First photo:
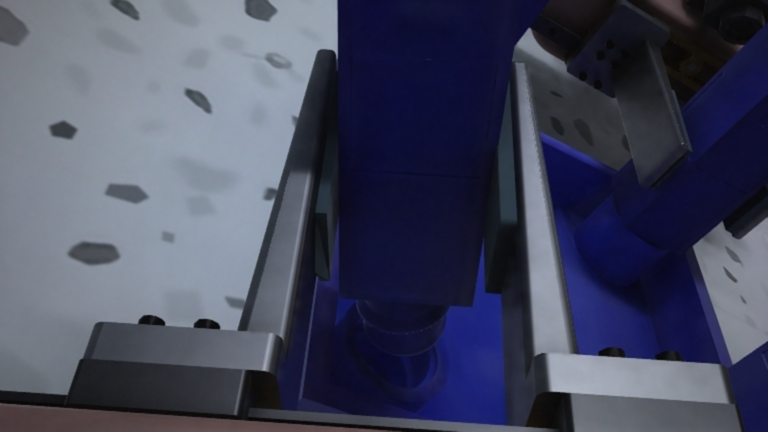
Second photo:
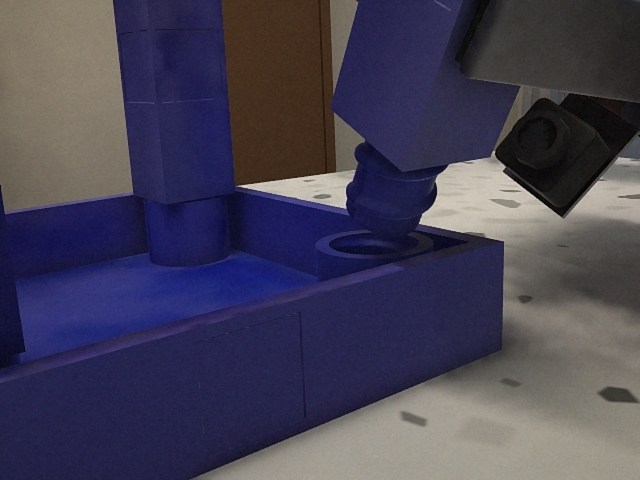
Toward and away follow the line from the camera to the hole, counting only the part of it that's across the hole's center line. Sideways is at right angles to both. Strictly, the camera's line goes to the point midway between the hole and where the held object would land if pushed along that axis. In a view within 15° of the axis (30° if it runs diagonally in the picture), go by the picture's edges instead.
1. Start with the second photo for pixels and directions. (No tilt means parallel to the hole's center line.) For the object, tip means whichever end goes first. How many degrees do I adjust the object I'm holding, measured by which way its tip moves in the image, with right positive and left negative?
17°
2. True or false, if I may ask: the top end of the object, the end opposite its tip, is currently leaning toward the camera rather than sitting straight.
True
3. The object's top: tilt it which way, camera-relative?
Away from the camera.
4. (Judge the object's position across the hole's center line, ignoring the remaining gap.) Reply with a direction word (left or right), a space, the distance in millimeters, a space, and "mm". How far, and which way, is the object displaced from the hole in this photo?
right 2.3 mm
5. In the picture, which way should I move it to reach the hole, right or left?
left
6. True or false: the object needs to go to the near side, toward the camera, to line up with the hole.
False
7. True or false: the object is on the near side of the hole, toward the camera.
True
